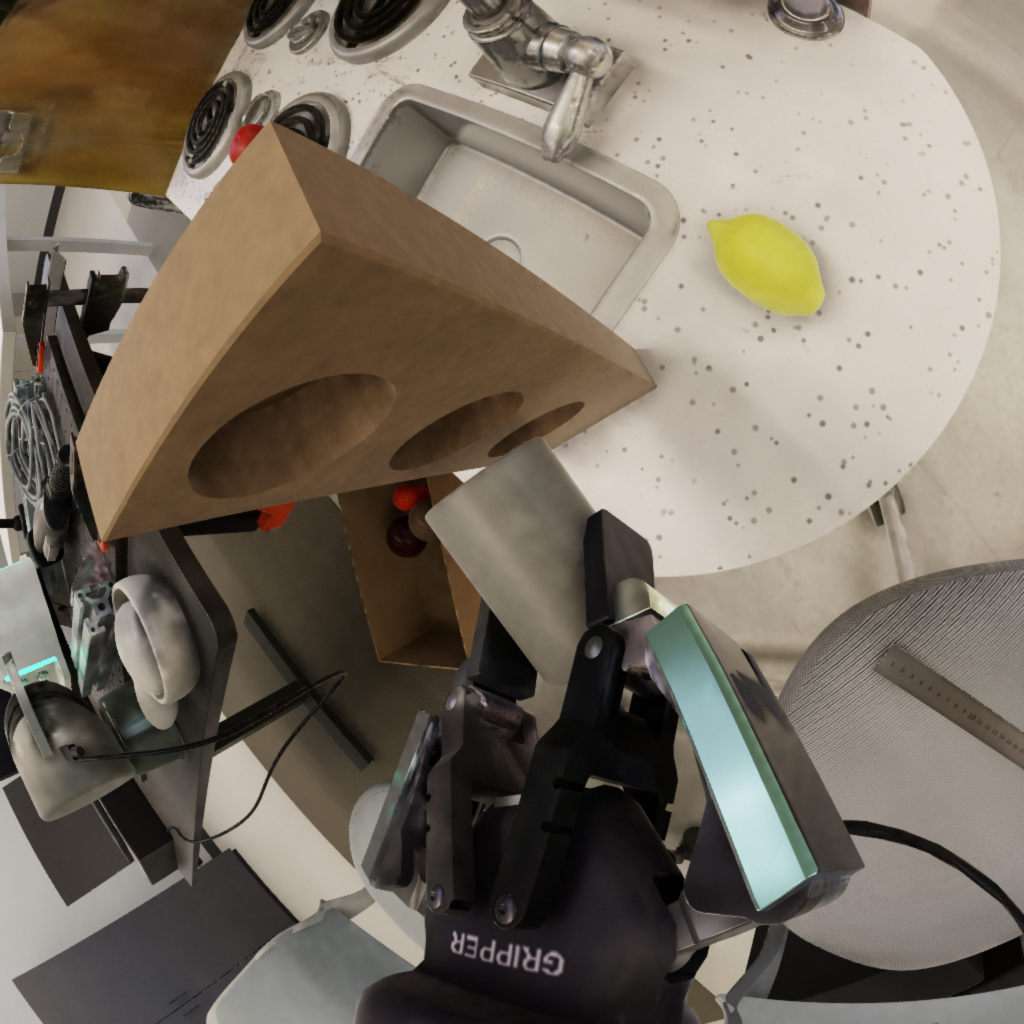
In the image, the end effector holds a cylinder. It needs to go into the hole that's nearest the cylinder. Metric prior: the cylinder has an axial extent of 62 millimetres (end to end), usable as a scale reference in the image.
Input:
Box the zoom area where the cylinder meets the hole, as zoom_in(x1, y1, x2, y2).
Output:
zoom_in(200, 350, 650, 800)
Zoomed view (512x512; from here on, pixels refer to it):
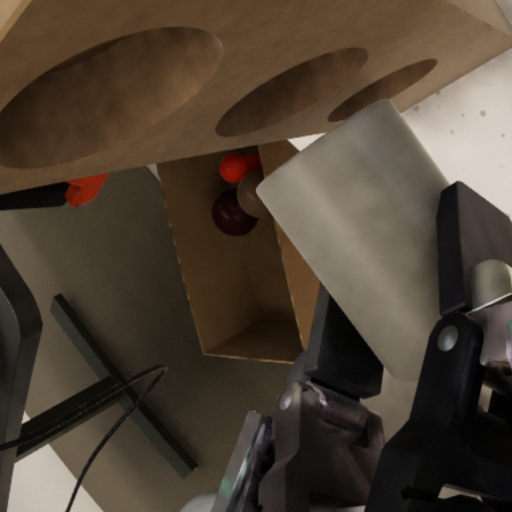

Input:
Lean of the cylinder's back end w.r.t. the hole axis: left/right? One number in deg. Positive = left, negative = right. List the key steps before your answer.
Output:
Leading end at [320, 143]
50 mm back along its center line: [431, 296]
If it were straight, that would be at [410, 312]
The difference has a component of 26.2 px right
At about 3.8 px/mm, that's 26.2 / 3.8 = 6.9 mm
Its back end leans asin(6.9 / 50) = 8° that way, so its leading end points left
Final answer: -8

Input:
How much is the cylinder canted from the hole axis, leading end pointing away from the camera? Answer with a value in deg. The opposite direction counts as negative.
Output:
-4

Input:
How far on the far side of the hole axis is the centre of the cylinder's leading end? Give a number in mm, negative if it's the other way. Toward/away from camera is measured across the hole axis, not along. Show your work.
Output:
Leading end at [320, 143], hole at [293, 94]
Gap along the axis ≈ 13.6 mm
Pushed straight in, it lands at [297, 98]
Its miss has a component of 5.4 px away from the camera
Scale that way ≈ 0.91 px/mm
Offset = 5.4 / 0.91 = 5.9 mm
Final answer: 5.9

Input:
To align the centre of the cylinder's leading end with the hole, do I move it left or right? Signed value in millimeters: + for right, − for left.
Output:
-0.4

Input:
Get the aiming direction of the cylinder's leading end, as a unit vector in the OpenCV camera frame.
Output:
[-0.58, -0.81, -0.01]

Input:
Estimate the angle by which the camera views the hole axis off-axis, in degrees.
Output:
76°
